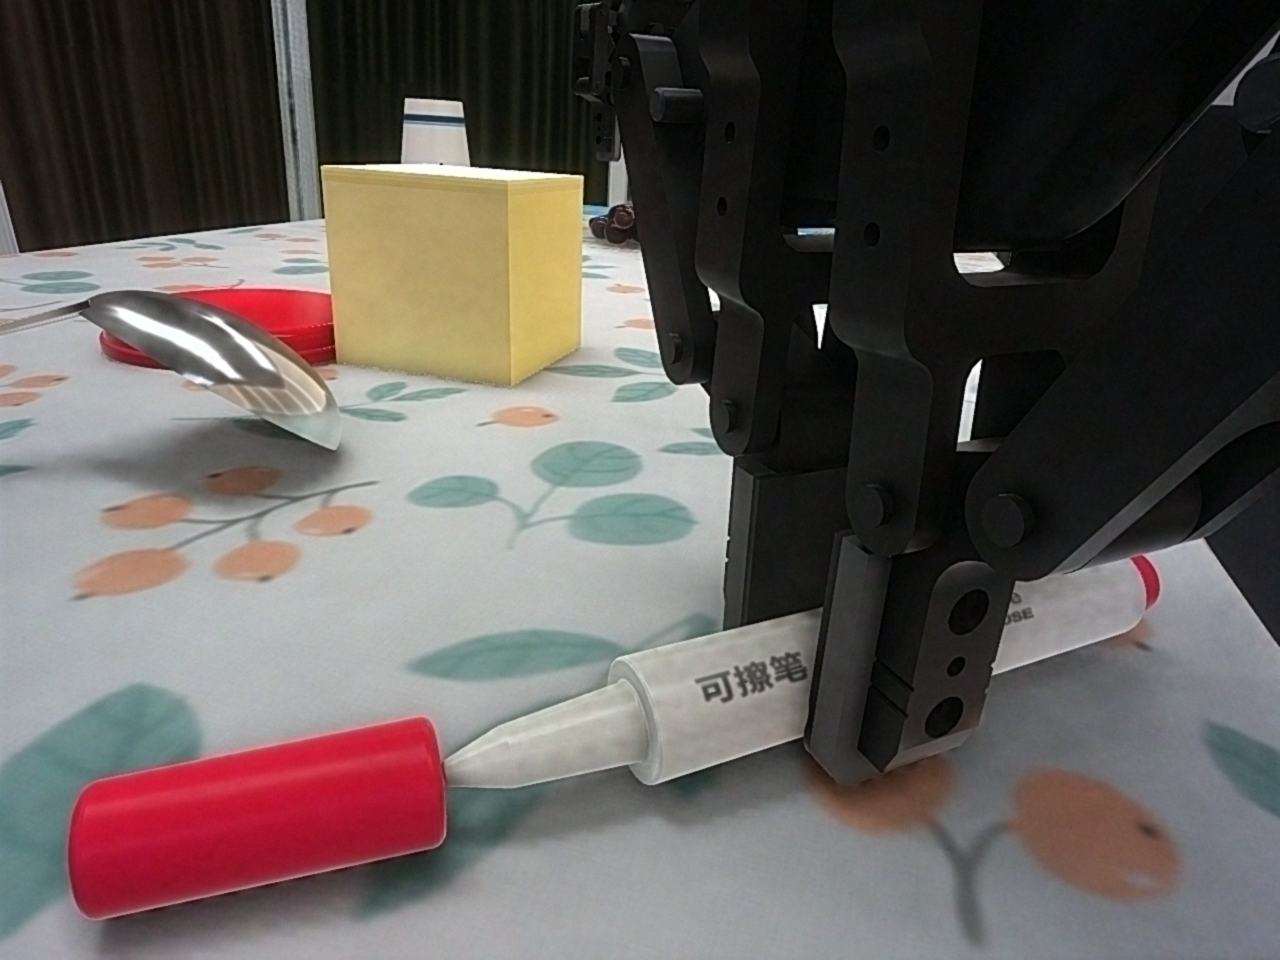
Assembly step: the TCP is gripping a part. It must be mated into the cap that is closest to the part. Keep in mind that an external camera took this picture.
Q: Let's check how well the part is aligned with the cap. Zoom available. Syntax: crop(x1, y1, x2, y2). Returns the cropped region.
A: crop(340, 680, 620, 960)
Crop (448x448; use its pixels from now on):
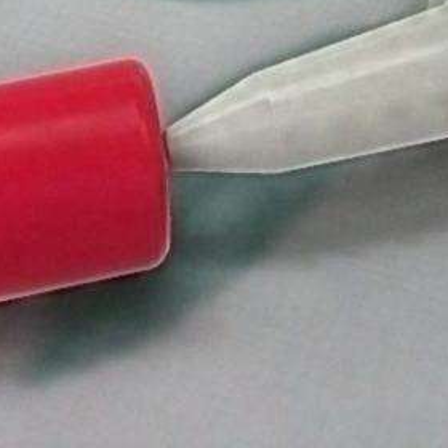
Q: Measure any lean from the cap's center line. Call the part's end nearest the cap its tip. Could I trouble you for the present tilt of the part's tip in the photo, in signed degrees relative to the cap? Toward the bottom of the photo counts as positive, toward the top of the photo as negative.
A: +4°
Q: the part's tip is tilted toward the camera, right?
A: yes
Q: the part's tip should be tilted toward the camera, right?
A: no
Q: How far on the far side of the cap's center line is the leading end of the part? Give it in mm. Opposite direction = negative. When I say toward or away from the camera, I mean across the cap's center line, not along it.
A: 0.2
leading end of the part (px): (165, 150)
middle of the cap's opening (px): (156, 157)
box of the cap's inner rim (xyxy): [144, 70, 169, 246]
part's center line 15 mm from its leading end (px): (346, 99)
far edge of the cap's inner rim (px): (150, 158)
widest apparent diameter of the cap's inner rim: 177 px
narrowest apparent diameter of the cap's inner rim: 14 px
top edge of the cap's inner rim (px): (146, 70)
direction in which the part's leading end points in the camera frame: [-0.90, 0.14, -0.40]
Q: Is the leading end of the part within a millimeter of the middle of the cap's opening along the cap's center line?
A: yes
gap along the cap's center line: 0.7 mm
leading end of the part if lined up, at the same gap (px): (166, 155)
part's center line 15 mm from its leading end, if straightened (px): (350, 112)
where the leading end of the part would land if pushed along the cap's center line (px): (155, 152)
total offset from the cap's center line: 0.4 mm
